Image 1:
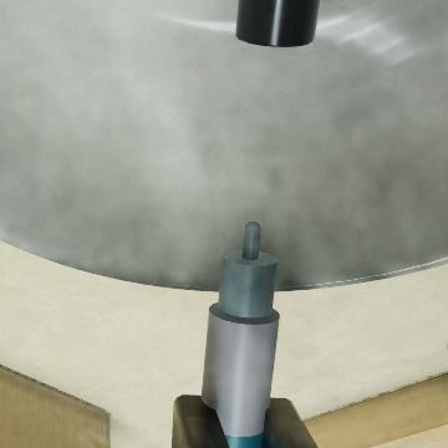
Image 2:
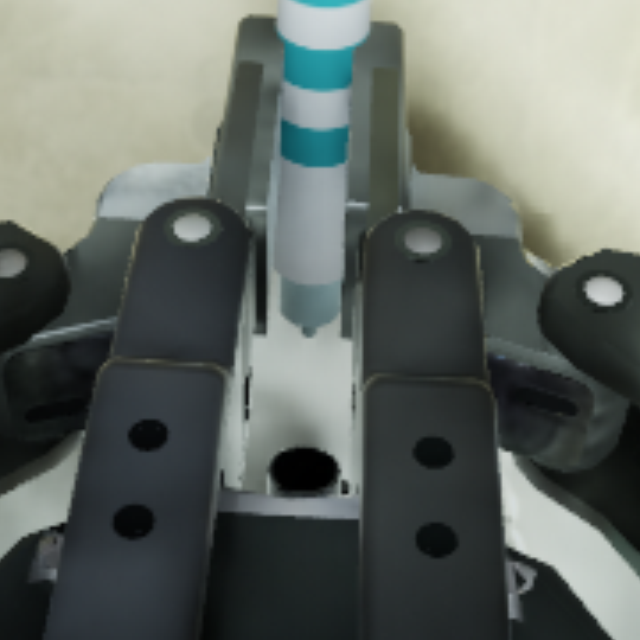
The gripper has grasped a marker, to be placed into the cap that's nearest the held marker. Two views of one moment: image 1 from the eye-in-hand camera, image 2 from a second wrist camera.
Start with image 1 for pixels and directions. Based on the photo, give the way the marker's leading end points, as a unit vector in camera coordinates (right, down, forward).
[0.03, -0.96, -0.29]
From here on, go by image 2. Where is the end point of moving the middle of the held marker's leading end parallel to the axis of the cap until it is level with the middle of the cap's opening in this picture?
(306, 482)
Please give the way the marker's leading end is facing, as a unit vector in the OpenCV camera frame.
[-0.06, 0.68, 0.73]
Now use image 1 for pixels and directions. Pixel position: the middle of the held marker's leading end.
(253, 220)
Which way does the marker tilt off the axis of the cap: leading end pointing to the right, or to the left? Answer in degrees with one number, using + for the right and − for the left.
-1
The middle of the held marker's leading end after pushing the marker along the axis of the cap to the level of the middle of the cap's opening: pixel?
(274, 42)
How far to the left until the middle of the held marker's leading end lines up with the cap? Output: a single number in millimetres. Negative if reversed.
0
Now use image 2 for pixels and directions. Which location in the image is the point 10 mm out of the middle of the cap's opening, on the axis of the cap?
(304, 423)
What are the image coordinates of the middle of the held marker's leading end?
(308, 335)
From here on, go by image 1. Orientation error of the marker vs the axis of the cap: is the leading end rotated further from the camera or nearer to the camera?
further
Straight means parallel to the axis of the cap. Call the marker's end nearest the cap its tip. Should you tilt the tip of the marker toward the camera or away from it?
toward
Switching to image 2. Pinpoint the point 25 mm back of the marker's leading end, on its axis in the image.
(313, 211)
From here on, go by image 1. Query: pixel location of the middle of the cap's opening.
(274, 38)
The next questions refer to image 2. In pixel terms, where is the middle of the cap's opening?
(304, 469)
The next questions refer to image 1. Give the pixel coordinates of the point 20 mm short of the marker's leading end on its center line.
(242, 329)
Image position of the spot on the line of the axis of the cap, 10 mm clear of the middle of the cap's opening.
(266, 100)
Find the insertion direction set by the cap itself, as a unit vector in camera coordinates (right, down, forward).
[0.00, -0.89, -0.45]
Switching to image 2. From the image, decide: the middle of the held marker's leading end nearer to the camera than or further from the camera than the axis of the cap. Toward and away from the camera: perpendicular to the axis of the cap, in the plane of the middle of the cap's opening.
nearer
